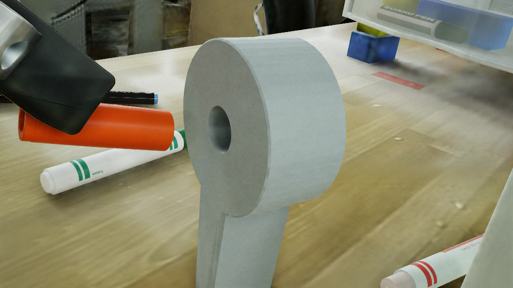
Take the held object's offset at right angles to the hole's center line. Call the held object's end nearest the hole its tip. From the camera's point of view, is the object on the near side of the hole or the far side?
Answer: The far side.
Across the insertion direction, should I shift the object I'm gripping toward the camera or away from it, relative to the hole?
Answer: I should shift it toward the camera.
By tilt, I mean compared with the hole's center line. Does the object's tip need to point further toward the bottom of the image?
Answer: No
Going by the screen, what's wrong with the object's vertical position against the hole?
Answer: It's high
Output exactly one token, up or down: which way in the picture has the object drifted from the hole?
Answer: up
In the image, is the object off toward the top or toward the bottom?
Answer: Top
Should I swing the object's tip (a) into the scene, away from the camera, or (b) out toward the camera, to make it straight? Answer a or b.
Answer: b
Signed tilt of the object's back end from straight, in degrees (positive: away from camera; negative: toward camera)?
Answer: -4°
